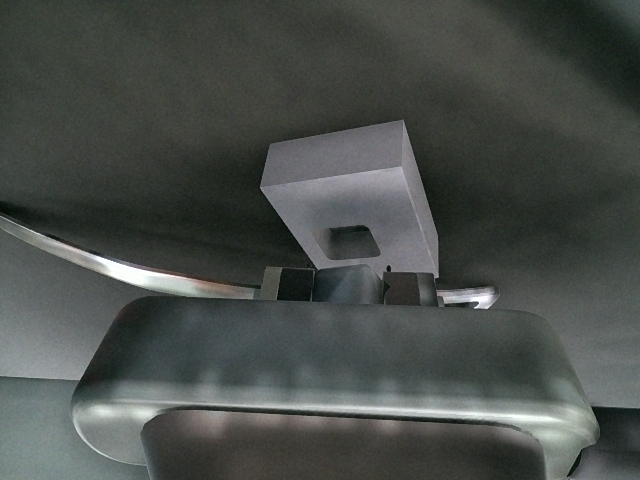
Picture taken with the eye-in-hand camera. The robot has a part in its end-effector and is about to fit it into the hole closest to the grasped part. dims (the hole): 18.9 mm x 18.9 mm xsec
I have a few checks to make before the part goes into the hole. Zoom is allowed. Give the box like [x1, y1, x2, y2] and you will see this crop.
[310, 190, 440, 320]
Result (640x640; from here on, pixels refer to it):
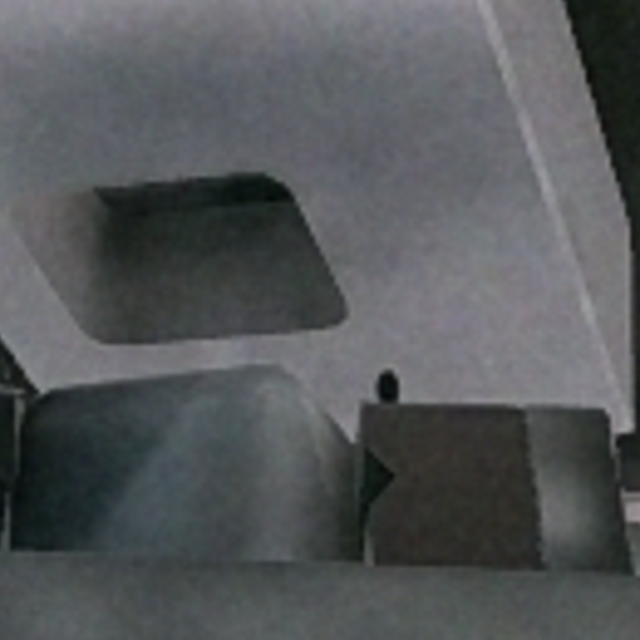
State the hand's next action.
Swing the part's back end 3 deg left and 4 deg toward the camera, pivoting on its leading end. Roll it 4 deg clockwise, as seen from its back end. Move the part 2 mm left. Then guide it straight in.
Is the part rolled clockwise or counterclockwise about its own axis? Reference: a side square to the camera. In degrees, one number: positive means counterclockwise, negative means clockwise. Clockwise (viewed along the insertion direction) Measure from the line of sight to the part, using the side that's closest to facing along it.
22
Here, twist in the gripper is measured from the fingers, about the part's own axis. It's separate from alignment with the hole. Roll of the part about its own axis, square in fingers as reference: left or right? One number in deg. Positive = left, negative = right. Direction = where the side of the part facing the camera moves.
22
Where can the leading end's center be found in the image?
(198, 414)
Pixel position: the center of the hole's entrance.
(180, 265)
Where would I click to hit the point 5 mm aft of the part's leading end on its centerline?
(196, 488)
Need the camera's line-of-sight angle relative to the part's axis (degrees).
66 deg
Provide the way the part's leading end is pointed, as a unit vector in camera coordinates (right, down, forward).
[0.06, -0.88, 0.47]
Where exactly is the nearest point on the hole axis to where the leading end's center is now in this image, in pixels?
(165, 410)
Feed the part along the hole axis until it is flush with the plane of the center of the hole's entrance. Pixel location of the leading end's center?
(212, 269)
